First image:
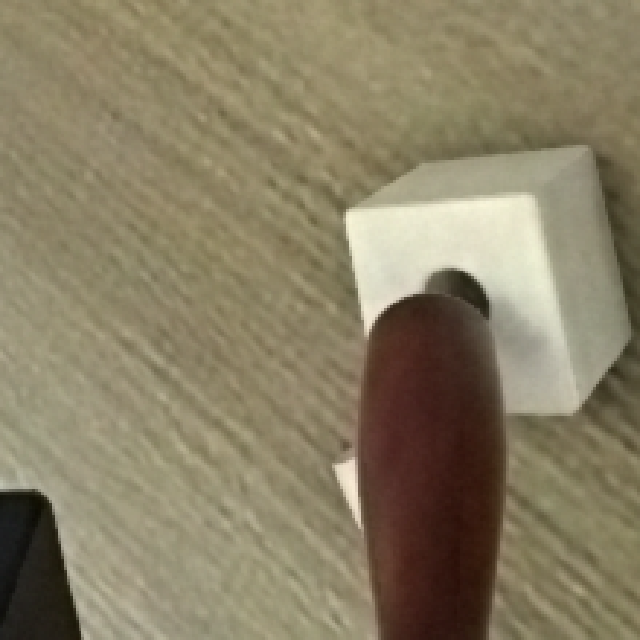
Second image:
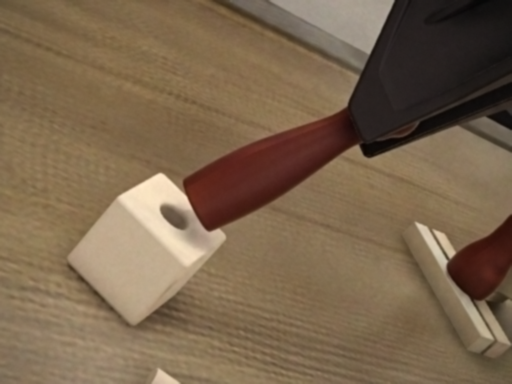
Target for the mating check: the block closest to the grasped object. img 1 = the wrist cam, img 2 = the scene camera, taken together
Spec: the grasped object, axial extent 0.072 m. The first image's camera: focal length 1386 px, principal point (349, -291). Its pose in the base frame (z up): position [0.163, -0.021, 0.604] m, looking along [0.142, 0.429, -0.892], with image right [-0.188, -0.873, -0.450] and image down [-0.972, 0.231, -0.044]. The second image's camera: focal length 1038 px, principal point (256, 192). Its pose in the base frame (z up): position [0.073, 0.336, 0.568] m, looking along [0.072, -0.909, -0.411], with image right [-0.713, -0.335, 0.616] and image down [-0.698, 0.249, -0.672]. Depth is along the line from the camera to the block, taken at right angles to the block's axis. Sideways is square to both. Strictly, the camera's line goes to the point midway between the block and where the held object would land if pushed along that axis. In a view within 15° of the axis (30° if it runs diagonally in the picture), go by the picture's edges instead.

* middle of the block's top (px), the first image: (453, 308)
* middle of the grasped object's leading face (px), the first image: (430, 346)
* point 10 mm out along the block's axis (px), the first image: (424, 334)
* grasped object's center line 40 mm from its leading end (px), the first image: (442, 594)
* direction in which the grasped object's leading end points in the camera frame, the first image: [0.03, -0.20, 0.98]
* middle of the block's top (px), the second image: (175, 216)
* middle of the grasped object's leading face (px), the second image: (195, 206)
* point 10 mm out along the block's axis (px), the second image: (195, 193)
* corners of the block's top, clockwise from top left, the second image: (117, 194), (162, 170), (229, 236), (190, 267)
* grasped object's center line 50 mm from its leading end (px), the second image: (349, 129)
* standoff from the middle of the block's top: 7.3 mm
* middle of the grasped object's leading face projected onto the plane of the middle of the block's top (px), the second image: (180, 222)
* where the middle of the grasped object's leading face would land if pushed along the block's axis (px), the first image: (451, 327)
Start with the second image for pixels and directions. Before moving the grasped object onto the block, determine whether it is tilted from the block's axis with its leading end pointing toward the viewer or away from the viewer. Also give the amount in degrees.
toward, 19°
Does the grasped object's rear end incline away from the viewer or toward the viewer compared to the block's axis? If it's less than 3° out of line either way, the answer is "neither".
away
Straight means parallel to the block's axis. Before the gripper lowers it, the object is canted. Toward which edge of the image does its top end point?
Right
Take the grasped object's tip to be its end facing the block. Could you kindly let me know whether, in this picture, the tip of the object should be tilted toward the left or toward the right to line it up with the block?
The tip should be tilted toward the right.
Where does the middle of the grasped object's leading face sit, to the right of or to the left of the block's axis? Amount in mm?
right, 2.3 mm
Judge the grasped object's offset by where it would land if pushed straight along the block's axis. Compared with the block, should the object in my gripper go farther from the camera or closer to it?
It should go farther from the camera.
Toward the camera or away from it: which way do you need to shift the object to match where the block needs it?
Away
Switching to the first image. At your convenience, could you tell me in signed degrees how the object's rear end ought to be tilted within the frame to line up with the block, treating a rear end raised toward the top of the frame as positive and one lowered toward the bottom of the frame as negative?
+28°
